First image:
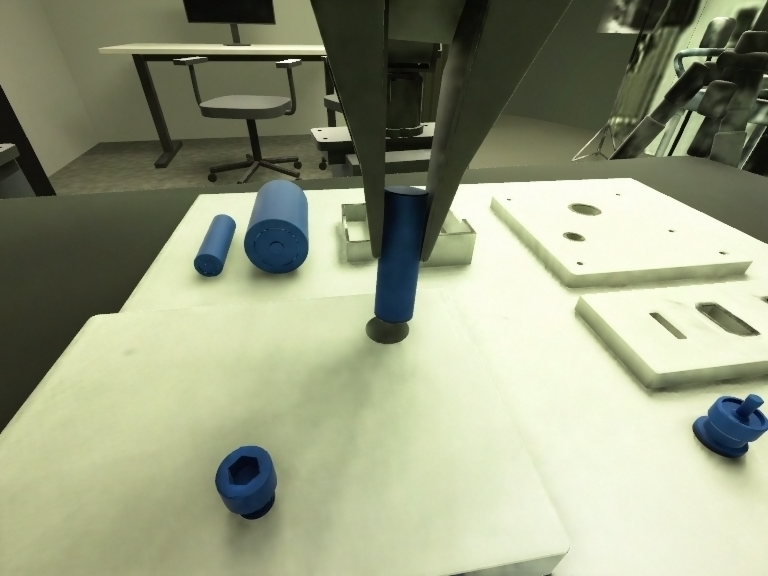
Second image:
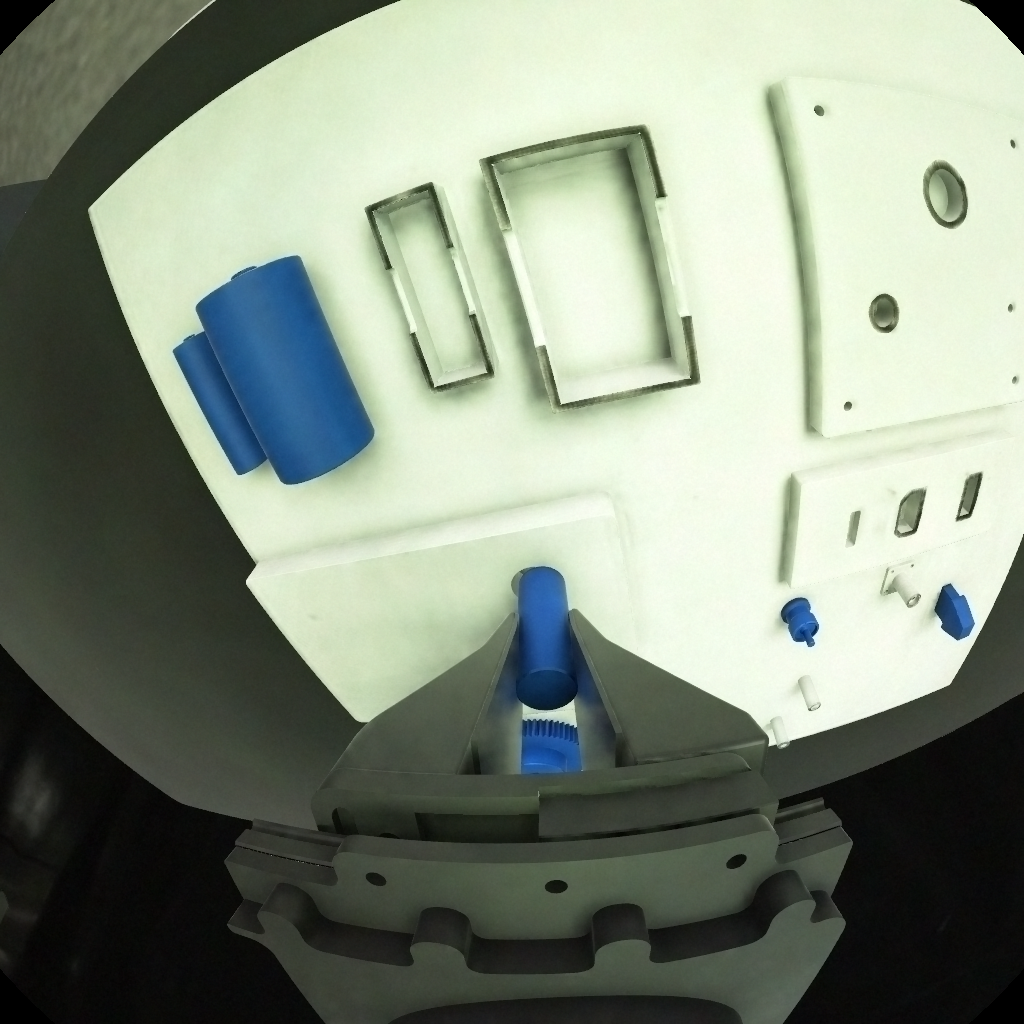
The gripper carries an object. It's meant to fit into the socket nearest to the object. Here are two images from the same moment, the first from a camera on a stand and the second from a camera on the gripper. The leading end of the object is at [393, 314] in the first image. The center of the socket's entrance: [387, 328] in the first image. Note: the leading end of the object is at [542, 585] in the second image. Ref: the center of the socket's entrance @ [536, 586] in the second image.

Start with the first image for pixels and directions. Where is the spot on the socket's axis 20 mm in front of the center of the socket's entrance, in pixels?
[388, 287]
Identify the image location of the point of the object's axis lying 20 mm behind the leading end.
[398, 268]
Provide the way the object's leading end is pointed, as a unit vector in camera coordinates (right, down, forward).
[-0.08, 0.90, 0.44]
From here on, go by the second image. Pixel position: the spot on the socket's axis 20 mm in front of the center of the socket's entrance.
[534, 629]
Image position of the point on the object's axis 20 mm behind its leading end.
[543, 621]
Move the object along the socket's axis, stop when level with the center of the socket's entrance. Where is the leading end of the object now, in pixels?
[542, 577]
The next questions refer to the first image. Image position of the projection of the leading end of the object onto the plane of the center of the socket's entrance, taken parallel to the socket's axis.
[393, 322]
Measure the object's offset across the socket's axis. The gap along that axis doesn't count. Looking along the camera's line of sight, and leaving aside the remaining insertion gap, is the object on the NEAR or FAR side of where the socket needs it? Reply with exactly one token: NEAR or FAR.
FAR
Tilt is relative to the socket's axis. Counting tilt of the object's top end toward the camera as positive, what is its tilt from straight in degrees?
-10°
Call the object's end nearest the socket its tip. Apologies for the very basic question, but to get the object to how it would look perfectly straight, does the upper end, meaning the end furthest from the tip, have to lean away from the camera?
No
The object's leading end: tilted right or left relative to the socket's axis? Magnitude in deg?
3 deg left
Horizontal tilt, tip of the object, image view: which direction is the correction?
Right
